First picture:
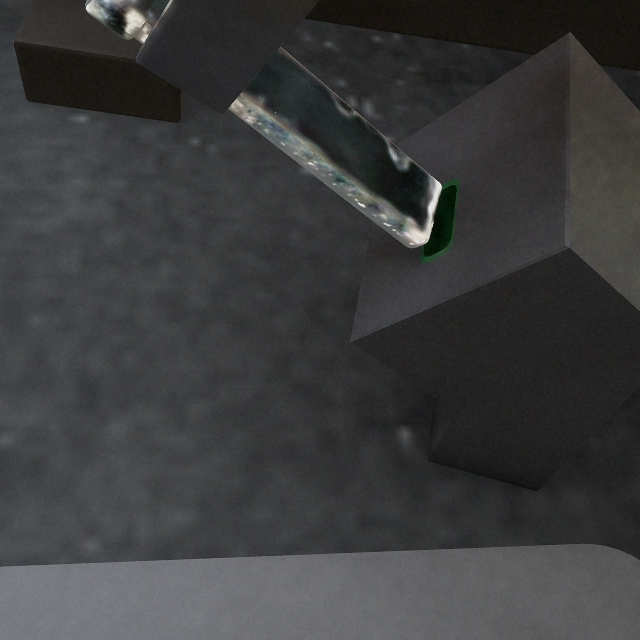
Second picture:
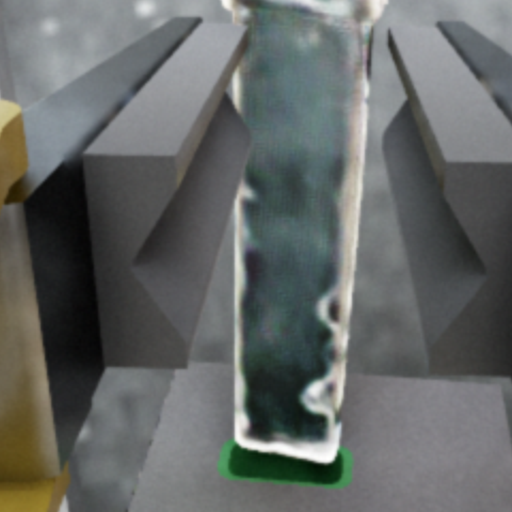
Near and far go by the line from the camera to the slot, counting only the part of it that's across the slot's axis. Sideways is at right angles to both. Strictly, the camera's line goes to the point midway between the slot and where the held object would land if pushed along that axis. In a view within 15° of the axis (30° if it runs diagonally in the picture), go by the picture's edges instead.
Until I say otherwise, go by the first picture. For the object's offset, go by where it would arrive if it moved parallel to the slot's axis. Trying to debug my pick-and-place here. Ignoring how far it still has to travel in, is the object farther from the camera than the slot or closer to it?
Farther

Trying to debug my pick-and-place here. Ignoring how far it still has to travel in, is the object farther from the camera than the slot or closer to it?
Farther

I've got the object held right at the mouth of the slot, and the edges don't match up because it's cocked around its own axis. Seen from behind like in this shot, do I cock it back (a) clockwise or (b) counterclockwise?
b

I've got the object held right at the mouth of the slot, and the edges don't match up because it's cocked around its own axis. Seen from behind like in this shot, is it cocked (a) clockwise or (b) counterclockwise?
a

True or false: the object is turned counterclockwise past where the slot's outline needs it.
False

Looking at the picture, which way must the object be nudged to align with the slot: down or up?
Up

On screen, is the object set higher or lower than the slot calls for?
lower

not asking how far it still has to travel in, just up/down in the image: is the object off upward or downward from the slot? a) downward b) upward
a

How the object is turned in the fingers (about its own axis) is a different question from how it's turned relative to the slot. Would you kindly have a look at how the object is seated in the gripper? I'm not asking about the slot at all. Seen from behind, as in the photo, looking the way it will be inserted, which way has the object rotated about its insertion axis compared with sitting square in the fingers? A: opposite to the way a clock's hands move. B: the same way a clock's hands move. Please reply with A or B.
B
